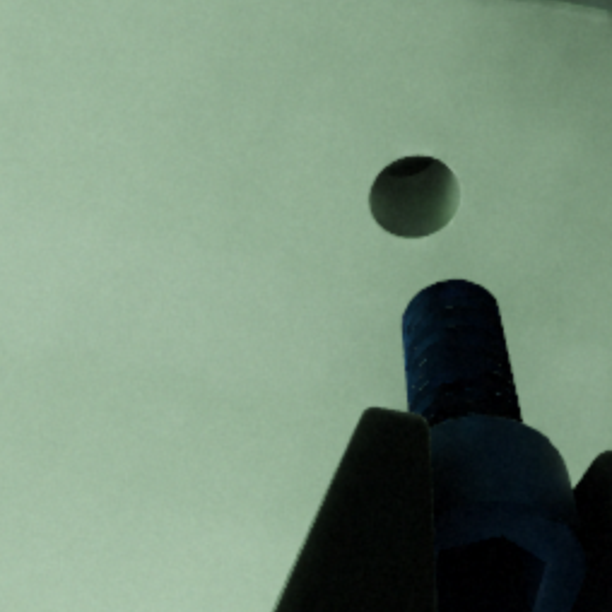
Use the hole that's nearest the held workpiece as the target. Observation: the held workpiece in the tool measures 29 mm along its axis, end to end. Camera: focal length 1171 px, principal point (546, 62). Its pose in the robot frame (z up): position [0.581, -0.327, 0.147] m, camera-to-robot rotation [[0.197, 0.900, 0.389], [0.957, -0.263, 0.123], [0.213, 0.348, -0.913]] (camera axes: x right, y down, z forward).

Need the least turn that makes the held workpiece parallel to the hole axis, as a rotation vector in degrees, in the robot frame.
[-4, 0, 0]
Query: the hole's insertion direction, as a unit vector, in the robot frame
[0.00, 0.00, -1.00]
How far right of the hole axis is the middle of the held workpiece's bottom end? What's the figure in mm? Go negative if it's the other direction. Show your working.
Leading end at (450, 317), hole at (415, 197)
Gap along the axis ≈ 22.5 mm
Pushed straight in, it lands at (419, 194)
Its miss has a component of 4.4 px right
Scale that way ≈ 10.08 px/mm
Offset = 4.4 / 10.08 = 0.4 mm
Answer: +0.4
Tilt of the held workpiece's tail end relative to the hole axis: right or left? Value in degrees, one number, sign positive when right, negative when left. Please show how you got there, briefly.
Leading end at (450, 317)
20 mm back along its center line: (472, 486)
If it were straight, that would be at (491, 480)
The difference has a component of 20.5 px left
At about 15.1 px/mm, that's 20.5 / 15.1 = 1.4 mm
Its tail end leans asin(1.4 / 20) = 4° that way, so its leading end points right
Answer: -4
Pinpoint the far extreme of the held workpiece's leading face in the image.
(460, 357)
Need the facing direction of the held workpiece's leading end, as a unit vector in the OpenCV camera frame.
[-0.15, -0.37, 0.92]
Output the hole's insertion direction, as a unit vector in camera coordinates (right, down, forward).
[-0.21, -0.35, 0.91]
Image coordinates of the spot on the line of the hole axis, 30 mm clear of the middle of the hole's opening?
(459, 374)
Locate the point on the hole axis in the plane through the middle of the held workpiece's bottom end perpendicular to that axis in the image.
(446, 321)
